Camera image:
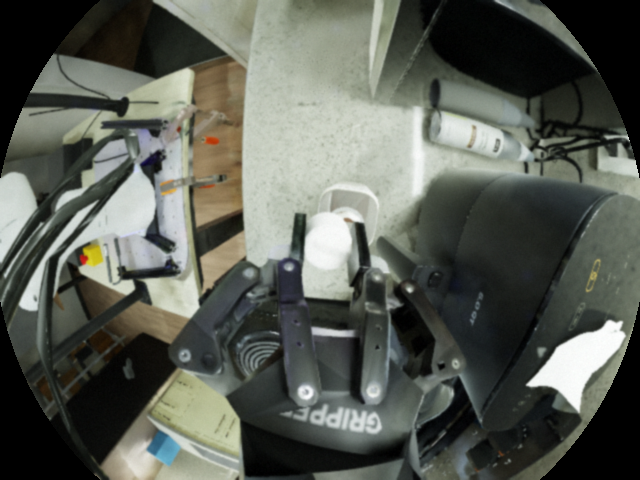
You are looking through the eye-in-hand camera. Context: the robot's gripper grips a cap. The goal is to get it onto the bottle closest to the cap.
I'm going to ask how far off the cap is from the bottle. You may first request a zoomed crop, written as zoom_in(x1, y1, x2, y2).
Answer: zoom_in(260, 180, 380, 300)
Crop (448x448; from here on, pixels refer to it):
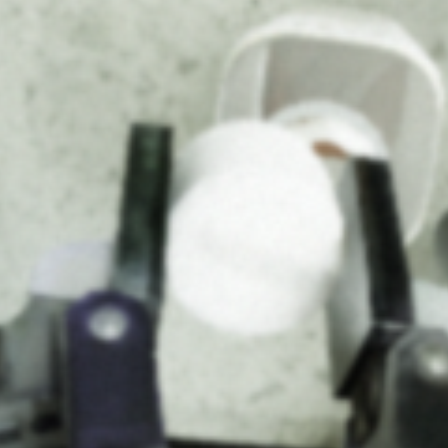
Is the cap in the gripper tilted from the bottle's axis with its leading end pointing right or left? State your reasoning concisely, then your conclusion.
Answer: Leading end at (247, 200)
20 mm back along its center line: (254, 249)
If it were straight, that would be at (233, 233)
The difference has a component of 23.9 px right
At about 6.17 px/mm, that's 23.9 / 6.17 = 3.9 mm
Its back end leans asin(3.9 / 20) = 11° that way, so its leading end points left
Answer: Left
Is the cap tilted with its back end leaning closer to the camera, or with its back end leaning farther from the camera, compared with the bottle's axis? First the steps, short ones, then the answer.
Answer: Leading end at (247, 200)
20 mm back along its center line: (254, 249)
If it were straight, that would be at (233, 233)
The difference has a component of 11.0 px farther from the camera
At about 5.83 px/mm, that's 11.0 / 5.83 = 1.9 mm
Its back end leans asin(1.9 / 20) = 5° that way, so its leading end points closer to the camera
Answer: Farther
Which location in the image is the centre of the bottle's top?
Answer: (319, 198)
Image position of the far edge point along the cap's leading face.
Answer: (227, 275)
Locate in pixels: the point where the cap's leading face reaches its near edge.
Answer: (268, 120)
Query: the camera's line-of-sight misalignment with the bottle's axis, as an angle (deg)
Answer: 15
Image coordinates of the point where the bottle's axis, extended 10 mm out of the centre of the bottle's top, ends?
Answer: (317, 212)
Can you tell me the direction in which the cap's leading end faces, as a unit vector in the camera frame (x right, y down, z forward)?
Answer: [-0.03, -0.42, 0.91]
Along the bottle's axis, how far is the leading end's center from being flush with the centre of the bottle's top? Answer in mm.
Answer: Unclear at this size: roughly 4 to 21 mm. A closer look would help.
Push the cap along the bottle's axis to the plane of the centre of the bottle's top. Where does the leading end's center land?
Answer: (253, 185)
